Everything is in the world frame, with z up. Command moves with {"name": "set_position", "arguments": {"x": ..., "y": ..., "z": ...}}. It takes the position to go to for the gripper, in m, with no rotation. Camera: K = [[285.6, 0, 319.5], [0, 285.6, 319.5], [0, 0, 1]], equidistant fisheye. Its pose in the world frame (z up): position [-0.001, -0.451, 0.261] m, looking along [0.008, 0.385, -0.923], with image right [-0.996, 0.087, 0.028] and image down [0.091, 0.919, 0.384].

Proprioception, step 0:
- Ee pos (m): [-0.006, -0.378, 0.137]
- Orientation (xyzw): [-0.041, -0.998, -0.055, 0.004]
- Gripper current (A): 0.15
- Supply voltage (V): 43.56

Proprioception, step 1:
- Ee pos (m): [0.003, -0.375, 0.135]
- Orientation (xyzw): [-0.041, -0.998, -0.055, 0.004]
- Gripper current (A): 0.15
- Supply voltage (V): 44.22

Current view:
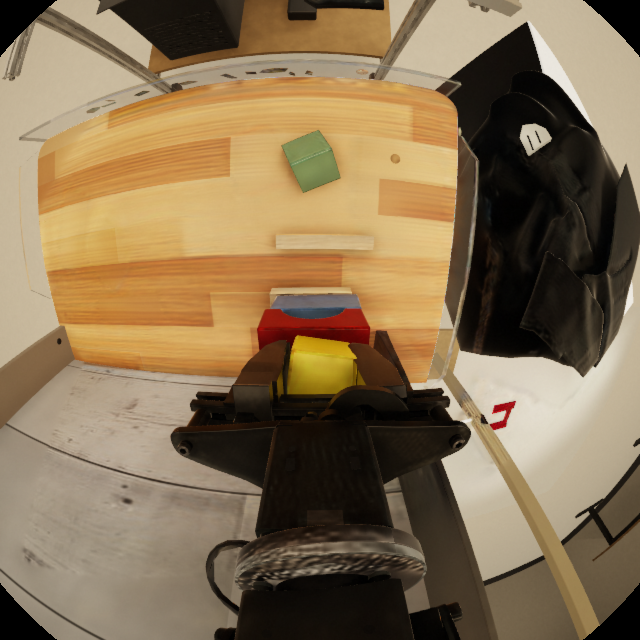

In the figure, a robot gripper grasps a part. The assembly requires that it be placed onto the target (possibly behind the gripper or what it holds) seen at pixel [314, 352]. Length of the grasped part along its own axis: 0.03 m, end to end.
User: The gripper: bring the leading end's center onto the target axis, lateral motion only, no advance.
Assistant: {"name": "set_position", "arguments": {"x": 0.005, "y": -0.379, "z": 0.135}}
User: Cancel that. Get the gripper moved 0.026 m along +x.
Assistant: {"name": "set_position", "arguments": {"x": 0.029, "y": -0.375, "z": 0.135}}
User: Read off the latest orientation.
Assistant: [-0.041, -0.998, -0.055, 0.004]
